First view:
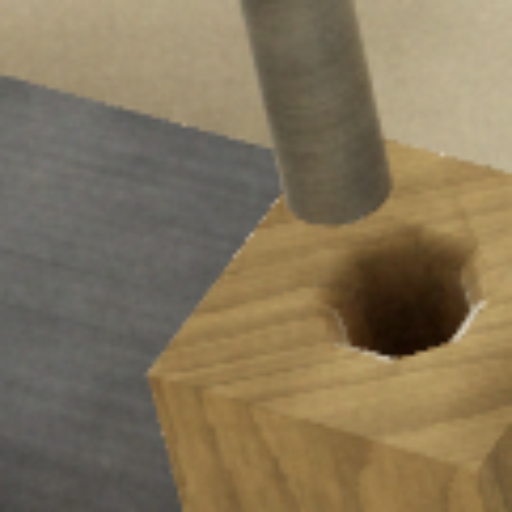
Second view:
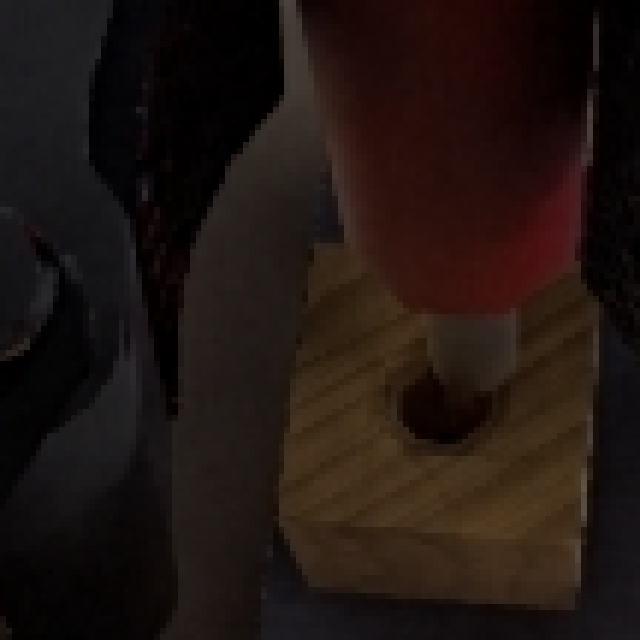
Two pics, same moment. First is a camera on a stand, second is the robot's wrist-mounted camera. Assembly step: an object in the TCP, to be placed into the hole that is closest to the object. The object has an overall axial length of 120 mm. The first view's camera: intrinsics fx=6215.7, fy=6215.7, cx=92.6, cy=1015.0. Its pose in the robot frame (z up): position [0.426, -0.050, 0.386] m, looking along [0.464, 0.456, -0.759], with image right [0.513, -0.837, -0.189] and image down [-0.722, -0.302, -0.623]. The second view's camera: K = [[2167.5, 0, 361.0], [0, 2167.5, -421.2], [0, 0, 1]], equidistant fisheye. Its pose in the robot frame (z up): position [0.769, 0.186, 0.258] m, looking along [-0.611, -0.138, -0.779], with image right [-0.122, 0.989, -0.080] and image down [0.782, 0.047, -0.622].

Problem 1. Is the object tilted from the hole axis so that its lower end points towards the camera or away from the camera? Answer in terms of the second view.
away
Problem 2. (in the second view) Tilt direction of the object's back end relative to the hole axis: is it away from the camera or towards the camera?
towards
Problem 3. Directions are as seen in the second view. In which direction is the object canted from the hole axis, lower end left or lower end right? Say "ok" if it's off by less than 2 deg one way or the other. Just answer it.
ok
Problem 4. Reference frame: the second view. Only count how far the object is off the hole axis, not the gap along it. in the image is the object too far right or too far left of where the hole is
too far right
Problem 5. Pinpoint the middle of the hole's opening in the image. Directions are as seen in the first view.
(402, 292)
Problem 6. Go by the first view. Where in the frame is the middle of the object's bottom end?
(339, 194)
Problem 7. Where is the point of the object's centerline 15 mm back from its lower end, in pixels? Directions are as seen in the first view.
(307, 47)
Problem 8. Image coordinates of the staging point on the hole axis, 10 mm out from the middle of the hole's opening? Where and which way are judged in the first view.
(382, 200)
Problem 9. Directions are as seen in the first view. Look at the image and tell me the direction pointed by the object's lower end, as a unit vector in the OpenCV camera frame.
[0.19, 0.64, 0.74]
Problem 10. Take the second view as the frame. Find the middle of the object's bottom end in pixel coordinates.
(472, 354)
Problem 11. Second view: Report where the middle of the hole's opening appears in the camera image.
(441, 389)
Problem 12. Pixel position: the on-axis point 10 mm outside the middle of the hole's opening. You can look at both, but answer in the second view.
(436, 359)
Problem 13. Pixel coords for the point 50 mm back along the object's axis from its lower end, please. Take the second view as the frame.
(462, 165)
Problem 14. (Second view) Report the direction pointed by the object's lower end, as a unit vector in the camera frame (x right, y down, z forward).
[0.06, 0.60, 0.80]
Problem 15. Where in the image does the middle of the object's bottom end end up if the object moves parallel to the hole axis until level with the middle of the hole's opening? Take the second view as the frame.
(476, 384)
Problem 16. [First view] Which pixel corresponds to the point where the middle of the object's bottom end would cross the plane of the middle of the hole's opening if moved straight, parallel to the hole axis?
(360, 288)
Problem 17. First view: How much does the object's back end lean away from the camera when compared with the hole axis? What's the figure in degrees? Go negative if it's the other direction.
2
